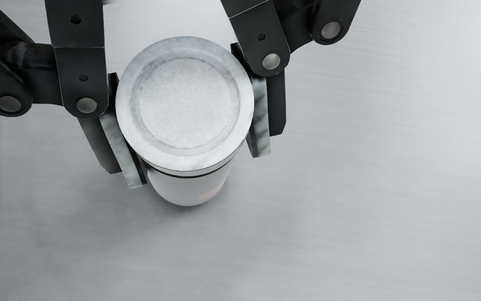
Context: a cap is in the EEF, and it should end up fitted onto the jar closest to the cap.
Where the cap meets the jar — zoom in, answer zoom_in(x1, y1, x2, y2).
zoom_in(120, 20, 320, 220)
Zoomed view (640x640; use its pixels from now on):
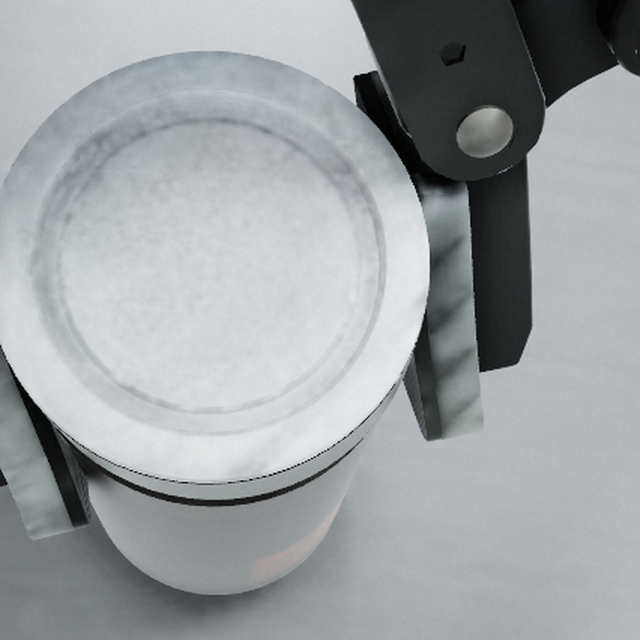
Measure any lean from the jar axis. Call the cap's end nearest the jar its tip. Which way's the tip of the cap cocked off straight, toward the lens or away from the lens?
Away
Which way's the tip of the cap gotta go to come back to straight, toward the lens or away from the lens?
Toward
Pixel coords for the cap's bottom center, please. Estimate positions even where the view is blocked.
(216, 295)
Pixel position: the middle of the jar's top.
(214, 314)
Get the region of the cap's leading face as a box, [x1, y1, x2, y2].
[10, 100, 419, 499]
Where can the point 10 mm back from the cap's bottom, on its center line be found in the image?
(211, 269)
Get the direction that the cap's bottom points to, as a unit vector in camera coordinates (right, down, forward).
[-0.06, 0.17, 0.98]
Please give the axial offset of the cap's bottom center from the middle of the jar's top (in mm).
8
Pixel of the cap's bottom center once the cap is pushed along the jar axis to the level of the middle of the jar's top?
(217, 318)
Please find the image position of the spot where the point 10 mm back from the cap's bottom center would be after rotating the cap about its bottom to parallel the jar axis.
(216, 264)
